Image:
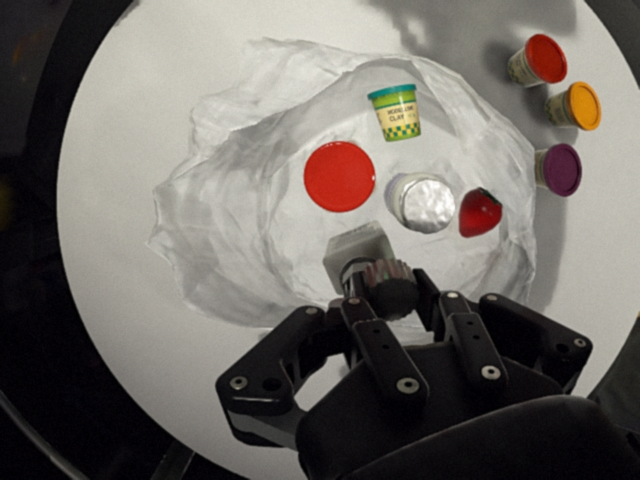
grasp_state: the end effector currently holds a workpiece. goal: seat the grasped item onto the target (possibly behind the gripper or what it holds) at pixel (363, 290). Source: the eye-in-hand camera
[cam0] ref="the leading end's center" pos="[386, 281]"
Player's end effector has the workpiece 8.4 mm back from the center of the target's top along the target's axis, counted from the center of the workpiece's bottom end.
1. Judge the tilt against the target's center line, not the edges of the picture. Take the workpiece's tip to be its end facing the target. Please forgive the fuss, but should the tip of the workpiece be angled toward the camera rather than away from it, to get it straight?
No
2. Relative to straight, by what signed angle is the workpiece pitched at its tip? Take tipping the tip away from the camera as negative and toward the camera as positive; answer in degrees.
+14°
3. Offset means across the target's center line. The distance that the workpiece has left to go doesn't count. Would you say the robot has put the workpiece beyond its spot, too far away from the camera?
No
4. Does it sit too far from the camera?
No.
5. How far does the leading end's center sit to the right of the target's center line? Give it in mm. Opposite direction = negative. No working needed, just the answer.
15
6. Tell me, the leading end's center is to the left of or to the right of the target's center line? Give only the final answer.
right
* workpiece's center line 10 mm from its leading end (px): [389, 291]
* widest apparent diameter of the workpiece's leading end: 55 px
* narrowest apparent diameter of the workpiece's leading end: 44 px
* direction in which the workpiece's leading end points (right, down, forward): [0.02, -0.46, 0.89]
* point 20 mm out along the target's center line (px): [365, 304]
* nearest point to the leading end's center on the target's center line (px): [364, 295]
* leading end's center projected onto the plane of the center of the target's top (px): [384, 276]
